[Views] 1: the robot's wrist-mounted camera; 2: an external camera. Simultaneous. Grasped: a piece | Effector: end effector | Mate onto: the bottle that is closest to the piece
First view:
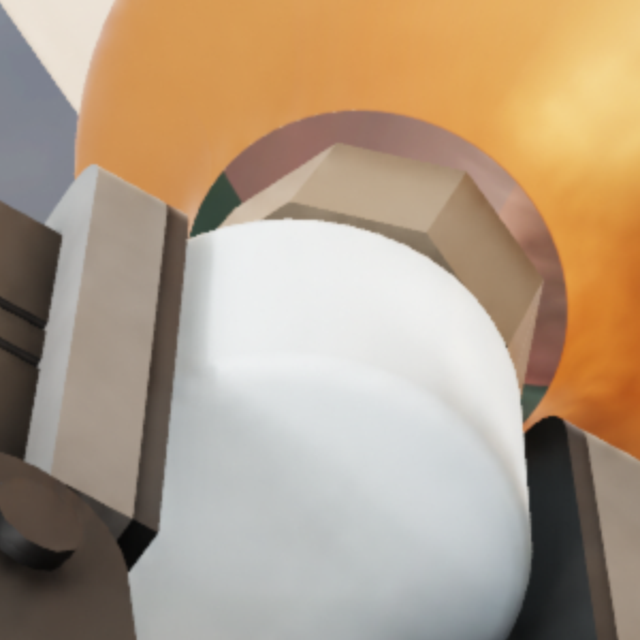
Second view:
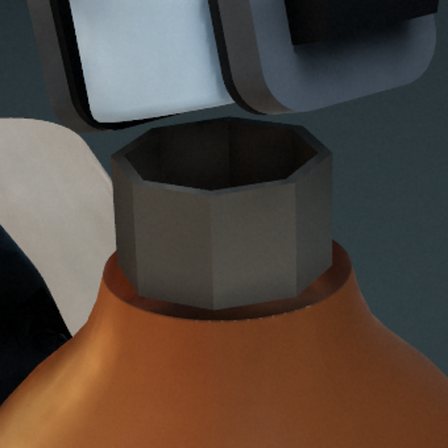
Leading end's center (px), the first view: (292, 405)
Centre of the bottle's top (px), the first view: (331, 371)
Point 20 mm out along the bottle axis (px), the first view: (251, 491)
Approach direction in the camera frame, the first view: [0.32, -0.33, 0.89]
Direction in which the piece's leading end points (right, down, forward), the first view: [0.08, -0.52, 0.85]
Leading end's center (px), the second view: (227, 96)
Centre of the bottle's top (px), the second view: (220, 153)
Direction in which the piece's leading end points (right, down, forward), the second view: [0.20, 0.96, 0.19]
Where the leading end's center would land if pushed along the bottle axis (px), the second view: (228, 154)
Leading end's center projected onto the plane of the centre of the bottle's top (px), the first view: (317, 368)
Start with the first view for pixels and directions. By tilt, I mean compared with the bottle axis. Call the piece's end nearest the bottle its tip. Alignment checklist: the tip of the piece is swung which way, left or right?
left
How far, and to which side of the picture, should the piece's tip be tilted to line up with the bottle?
13.7° to the right
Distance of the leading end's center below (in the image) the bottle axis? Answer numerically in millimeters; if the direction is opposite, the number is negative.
-0.1
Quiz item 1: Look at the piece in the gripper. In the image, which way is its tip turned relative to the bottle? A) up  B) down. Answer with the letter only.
A
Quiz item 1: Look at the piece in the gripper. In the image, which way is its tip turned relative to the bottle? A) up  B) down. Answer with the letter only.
A
